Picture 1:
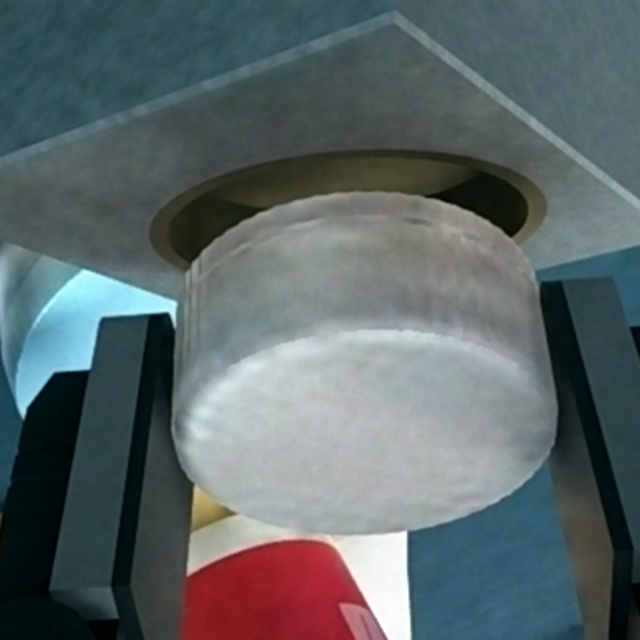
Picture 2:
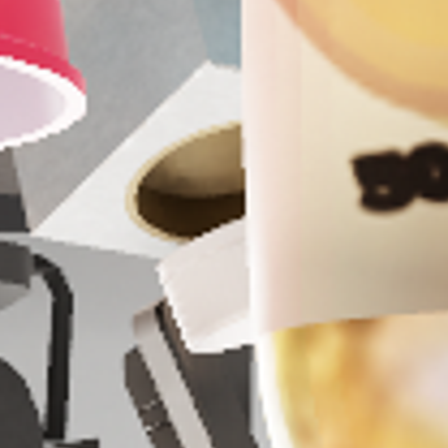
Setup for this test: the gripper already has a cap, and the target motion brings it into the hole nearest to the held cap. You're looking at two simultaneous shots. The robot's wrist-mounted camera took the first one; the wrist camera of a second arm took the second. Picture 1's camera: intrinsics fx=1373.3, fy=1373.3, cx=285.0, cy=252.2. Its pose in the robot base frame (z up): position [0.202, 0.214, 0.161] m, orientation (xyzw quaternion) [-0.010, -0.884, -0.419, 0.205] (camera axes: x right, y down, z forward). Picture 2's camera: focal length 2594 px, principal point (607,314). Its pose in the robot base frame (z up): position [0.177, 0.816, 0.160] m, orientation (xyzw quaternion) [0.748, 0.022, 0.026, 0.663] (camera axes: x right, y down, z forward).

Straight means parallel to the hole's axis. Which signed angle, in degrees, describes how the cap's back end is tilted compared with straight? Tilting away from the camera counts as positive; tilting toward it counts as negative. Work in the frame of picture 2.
+19.6°
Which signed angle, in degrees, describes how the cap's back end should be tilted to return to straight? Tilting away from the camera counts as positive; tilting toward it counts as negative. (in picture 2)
-19.6°
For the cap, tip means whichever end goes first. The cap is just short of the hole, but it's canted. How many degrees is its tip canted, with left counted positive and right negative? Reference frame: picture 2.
+6.1°
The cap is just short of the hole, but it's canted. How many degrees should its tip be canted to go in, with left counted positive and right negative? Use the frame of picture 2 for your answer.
-6.1°
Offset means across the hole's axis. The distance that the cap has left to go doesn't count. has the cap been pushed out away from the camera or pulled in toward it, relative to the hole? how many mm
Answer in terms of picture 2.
pushed out away from the camera, 2.3 mm
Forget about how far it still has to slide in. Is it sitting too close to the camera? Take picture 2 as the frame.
No
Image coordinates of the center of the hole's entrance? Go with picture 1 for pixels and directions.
(347,230)
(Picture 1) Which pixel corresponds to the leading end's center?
(356,311)
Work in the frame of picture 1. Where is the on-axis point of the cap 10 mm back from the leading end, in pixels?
(361,389)
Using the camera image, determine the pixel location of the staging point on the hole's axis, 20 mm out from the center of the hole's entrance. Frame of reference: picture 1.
(360,405)
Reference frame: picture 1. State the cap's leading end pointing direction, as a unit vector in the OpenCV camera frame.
[-0.02, -0.77, 0.64]
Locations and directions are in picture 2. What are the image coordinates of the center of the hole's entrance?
(239,182)
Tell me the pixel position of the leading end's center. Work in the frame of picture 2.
(254,233)
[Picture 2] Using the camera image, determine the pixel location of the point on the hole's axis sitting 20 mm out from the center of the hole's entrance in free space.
(263,272)
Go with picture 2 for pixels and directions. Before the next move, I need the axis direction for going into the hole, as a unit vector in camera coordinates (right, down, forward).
[-0.28, -0.85, 0.44]
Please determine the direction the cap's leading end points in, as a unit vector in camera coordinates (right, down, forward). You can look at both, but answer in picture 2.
[-0.36, -0.93, 0.10]
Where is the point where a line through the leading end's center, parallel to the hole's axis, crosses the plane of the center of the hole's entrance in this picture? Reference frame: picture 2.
(242,188)
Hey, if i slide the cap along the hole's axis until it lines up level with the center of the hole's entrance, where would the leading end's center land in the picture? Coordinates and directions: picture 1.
(349,222)
